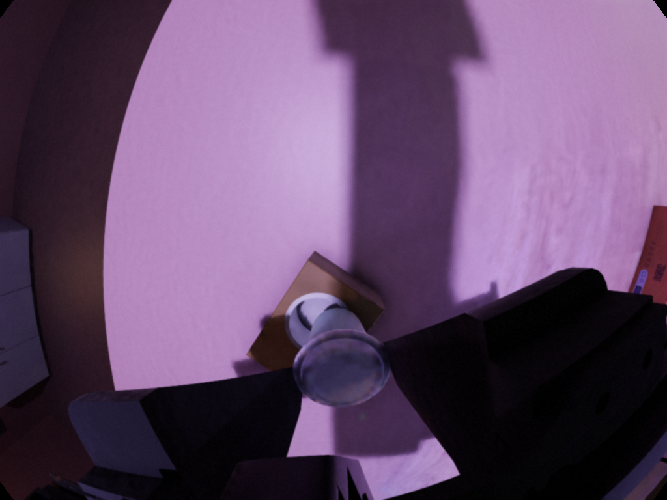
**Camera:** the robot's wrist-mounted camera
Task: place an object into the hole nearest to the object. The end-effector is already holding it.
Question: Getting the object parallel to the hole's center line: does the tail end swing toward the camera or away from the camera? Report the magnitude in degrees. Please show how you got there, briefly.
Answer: Leading end at [336, 328]
30 mm back along its center line: [341, 363]
If it were straight, that would be at [333, 359]
The difference has a component of 2.6 px away from the camera
At about 2.04 px/mm, that's 2.6 / 2.04 = 1.3 mm
Its tail end leans asin(1.3 / 30) = 2° that way, so its leading end points toward the camera
Answer: Toward, 2°

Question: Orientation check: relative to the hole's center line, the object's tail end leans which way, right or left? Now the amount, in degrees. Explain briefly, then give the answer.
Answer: Leading end at [336, 328]
30 mm back along its center line: [341, 363]
If it were straight, that would be at [333, 359]
The difference has a component of 8.6 px right
At about 2.45 px/mm, that's 8.6 / 2.45 = 3.5 mm
Its tail end leans asin(3.5 / 30) = 7° that way, so its leading end points left
Answer: Right, 7°

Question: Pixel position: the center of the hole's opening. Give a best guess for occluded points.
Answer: [318, 326]

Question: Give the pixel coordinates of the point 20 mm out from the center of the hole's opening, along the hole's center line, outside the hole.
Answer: [314, 344]

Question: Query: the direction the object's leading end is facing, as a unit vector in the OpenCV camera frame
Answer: [-0.05, -0.22, 0.98]

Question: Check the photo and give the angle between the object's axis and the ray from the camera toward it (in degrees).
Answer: 29°

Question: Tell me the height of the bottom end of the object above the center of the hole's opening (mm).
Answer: 1.5 mm

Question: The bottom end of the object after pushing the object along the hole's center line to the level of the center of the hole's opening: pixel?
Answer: [336, 327]

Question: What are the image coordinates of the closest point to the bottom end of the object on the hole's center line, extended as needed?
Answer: [318, 327]
